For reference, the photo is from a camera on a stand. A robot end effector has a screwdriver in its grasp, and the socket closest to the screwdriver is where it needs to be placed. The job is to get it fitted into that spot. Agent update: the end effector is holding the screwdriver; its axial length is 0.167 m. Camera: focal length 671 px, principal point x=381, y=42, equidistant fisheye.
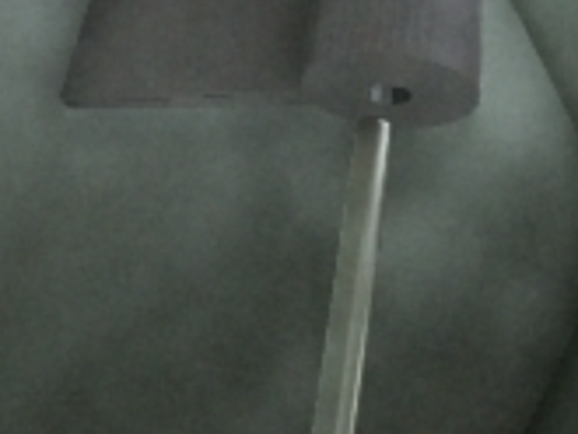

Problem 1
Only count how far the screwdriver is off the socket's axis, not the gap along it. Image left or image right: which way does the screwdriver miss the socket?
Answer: Image left
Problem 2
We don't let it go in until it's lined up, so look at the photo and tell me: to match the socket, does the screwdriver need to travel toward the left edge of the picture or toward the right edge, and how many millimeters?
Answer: Toward the right edge, 1.3 mm
